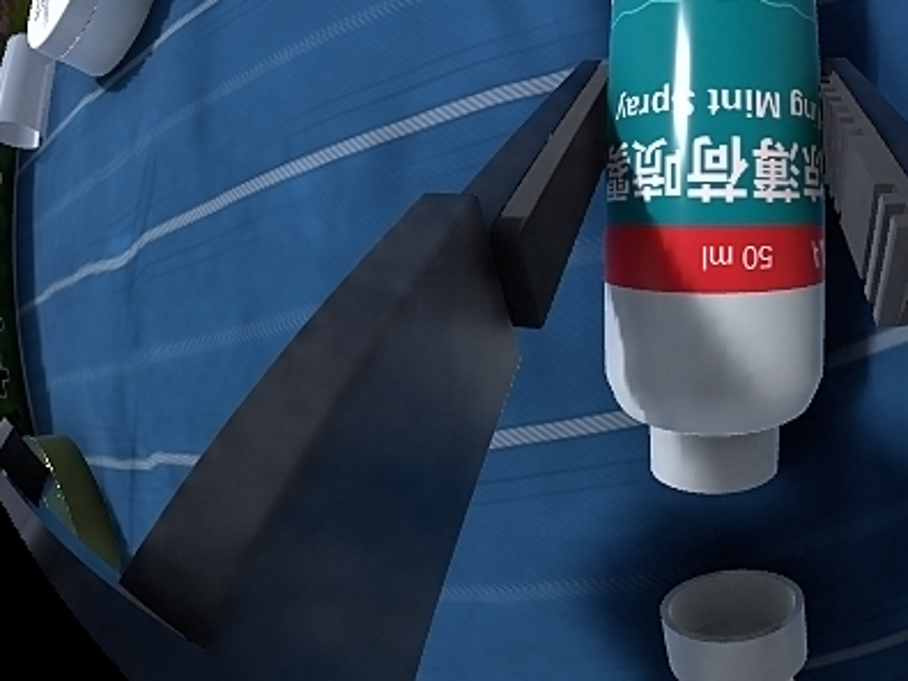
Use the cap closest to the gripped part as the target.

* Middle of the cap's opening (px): (731, 603)
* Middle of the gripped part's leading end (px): (714, 465)
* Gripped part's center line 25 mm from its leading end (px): (714, 321)
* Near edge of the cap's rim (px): (736, 637)
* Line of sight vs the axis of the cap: 55.5°
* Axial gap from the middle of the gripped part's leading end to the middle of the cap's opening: 27.5 mm
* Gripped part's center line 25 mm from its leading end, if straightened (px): (698, 320)
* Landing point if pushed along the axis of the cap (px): (729, 598)
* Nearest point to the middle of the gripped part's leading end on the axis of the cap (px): (716, 469)

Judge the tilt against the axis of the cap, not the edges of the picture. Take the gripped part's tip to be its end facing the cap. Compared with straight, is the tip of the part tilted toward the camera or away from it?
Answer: The tip is tilted 5.1° away from the camera.

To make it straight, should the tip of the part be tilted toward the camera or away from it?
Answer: The tip should be tilted 5.1° toward the camera.

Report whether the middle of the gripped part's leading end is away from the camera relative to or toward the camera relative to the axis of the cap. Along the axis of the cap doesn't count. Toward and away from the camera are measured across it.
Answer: Away

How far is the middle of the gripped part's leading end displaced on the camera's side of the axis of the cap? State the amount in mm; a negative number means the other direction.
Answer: -1.7

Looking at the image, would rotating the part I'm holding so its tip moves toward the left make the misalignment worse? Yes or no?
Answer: Yes

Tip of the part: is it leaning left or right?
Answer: Left.
